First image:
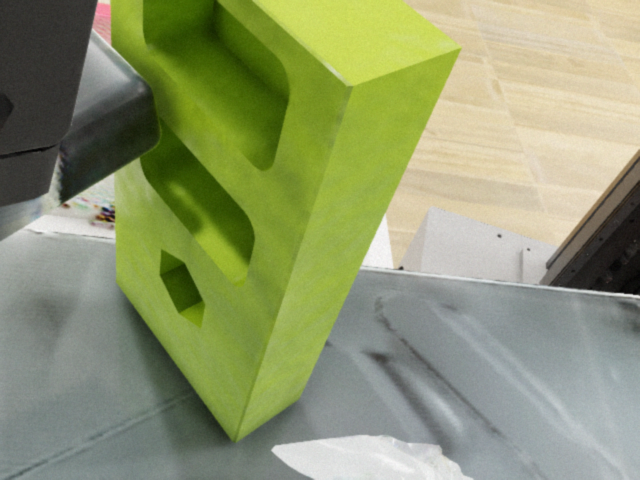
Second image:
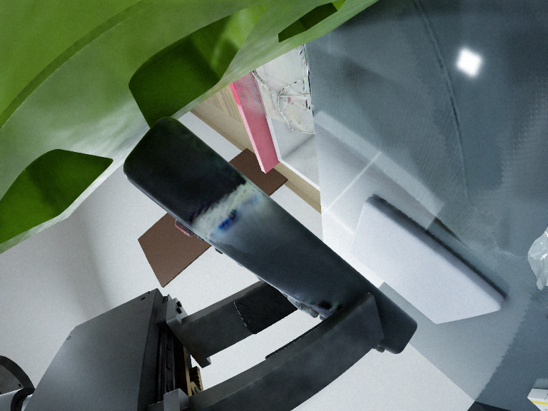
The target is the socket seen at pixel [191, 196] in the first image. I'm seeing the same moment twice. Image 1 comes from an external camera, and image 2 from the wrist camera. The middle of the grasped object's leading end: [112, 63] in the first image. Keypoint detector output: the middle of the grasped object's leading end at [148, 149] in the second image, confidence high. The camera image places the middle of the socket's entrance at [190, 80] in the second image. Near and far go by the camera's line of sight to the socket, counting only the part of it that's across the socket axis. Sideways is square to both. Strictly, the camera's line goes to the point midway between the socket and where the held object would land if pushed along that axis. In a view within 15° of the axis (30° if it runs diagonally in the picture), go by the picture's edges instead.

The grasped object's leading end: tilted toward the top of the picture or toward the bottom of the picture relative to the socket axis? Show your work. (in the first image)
Leading end at [112, 63]
10 mm back along its center line: [76, 82]
If it were straight, that would be at [73, 73]
The difference has a component of 8.8 px toward the bottom of the picture
At about 4.37 px/mm, that's 8.8 / 4.37 = 2.0 mm
Its rear end leans asin(2.0 / 10) = 12° that way, so its leading end points toward the top of the picture
Answer: up
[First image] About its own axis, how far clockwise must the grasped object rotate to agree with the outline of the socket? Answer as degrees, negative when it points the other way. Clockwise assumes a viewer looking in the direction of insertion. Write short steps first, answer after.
Across its leading end, its midline runs from [65, 17] to [162, 114]
Matched to the socket, that would run from [66, 19] to [162, 112]
So it's rolled about 2° clockwise
Answer: -2
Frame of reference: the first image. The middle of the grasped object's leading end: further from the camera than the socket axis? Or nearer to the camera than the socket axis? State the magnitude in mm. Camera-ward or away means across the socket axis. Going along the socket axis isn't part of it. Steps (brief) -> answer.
The first image: leading end at [112, 63], socket at [191, 196]
The second image: leading end at [148, 149], socket at [190, 80]
Let g be the gap along the axis, d the offset away from the first image's camera, and s the offset downward in the first image
s ≈ -36.8 mm
In the first image it looks 5.0 mm out along the axis: 0.91 g + 0.41 d + 0.05 s = 5.0
In the second image it looks -26.2 mm across the axis (right is positive): 0.52 d + 0.85 s = -26.2
Solving: g = 3.1 mm, d = 9.8 mm
Answer: 9.8 mm further
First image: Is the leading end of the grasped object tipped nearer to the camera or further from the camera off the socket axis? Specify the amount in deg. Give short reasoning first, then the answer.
Leading end at [112, 63]
10 mm back along its center line: [76, 82]
If it were straight, that would be at [73, 73]
The difference has a component of 1.6 px further from the camera
At about 1.44 px/mm, that's 1.6 / 1.44 = 1.1 mm
Its rear end leans asin(1.1 / 10) = 6° that way, so its leading end points nearer to the camera
Answer: 6 degrees nearer
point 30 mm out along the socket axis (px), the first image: [79, 241]
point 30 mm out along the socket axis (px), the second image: [262, 179]
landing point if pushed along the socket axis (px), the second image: [143, 142]
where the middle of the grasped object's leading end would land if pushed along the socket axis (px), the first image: [123, 61]
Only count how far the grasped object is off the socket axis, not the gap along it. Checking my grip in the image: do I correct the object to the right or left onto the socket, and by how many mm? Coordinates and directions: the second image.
Right, 20.9 mm
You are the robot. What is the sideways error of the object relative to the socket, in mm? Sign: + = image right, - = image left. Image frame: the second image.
-20.9 mm
